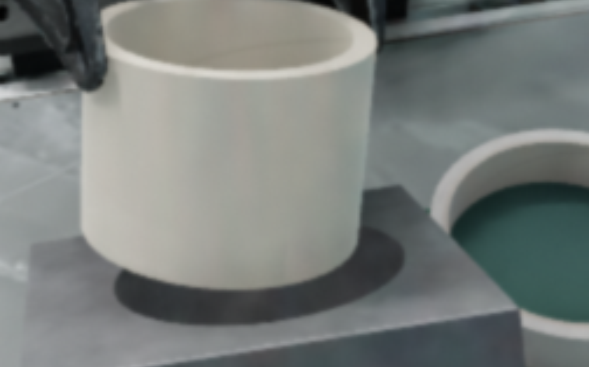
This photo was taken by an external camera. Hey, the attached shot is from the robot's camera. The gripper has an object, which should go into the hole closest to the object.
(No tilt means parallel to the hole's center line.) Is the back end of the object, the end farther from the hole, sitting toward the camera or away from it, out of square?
Toward the camera

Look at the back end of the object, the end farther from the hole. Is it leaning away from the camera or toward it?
Toward it

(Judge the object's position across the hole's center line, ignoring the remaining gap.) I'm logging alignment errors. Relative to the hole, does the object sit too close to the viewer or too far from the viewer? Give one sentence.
It sits too far from the viewer.

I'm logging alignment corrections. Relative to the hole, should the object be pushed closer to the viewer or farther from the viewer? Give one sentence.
It should be pushed closer to the viewer.

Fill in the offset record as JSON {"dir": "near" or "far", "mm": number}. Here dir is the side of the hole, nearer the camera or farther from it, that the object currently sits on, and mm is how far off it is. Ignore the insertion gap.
{"dir": "far", "mm": 7.5}

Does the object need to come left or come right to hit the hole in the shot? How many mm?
Right, 9.2 mm

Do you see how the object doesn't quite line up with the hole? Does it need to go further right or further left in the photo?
It needs to go further right.

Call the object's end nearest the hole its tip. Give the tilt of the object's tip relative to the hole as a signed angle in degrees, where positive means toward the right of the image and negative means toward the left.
-10°
